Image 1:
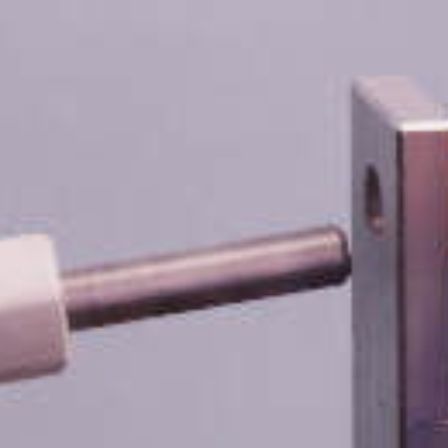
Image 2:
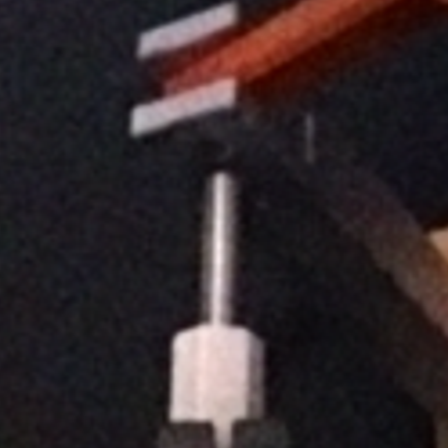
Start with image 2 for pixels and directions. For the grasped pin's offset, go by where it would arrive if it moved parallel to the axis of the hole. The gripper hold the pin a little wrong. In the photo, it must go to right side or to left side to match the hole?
Left side
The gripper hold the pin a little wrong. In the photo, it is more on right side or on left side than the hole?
Right side
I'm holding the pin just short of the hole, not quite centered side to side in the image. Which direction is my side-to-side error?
Rightward.
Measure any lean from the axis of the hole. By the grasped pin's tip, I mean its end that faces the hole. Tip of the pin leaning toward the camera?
Yes
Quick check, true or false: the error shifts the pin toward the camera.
False
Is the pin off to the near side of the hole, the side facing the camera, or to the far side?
far
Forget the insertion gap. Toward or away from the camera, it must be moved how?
Toward the camera
